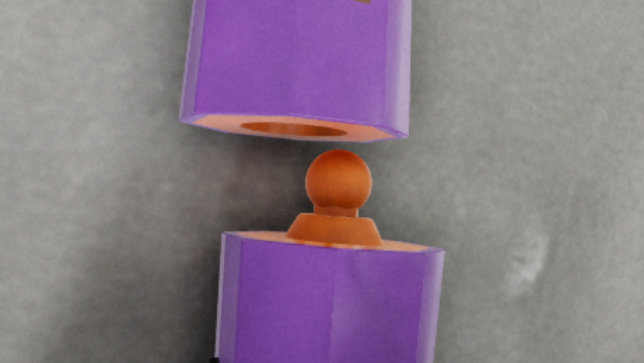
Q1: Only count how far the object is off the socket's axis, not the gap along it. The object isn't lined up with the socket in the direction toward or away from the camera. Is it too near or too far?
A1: Too far

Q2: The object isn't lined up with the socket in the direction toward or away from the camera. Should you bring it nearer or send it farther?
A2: Nearer

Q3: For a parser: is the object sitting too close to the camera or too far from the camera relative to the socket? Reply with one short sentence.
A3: It is too far from the camera.

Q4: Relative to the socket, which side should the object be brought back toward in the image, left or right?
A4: Left

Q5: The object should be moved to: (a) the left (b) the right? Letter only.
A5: a
